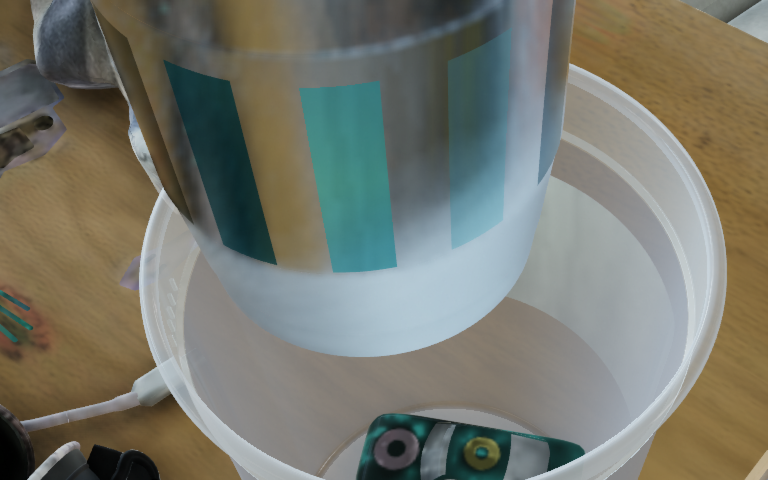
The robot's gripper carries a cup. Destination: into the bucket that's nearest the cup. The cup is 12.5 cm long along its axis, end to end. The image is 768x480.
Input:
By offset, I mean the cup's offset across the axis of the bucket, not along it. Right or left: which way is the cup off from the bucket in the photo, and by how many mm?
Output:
Left, 11.1 mm

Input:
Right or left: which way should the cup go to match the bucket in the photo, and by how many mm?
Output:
Right, 11.1 mm

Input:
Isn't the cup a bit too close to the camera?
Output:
No

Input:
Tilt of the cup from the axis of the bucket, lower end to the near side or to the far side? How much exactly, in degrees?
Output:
Near side, 1°

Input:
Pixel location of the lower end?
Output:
(370, 225)

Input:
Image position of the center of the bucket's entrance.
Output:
(428, 241)

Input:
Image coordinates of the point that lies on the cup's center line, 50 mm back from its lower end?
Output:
(349, 42)

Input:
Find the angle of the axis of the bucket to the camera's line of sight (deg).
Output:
37°

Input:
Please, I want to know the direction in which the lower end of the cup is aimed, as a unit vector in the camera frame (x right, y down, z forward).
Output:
[0.06, 0.61, 0.79]

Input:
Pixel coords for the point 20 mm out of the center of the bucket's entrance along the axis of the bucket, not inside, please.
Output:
(423, 176)

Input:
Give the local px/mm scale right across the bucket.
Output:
5.0

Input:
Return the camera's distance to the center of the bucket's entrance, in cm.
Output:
26.5 cm

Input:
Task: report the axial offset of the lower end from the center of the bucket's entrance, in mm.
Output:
2.1 mm

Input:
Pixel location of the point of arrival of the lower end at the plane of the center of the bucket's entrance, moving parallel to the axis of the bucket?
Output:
(371, 231)

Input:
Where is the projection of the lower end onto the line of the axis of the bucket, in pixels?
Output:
(427, 234)

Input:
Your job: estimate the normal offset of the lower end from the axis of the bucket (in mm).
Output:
11.7 mm
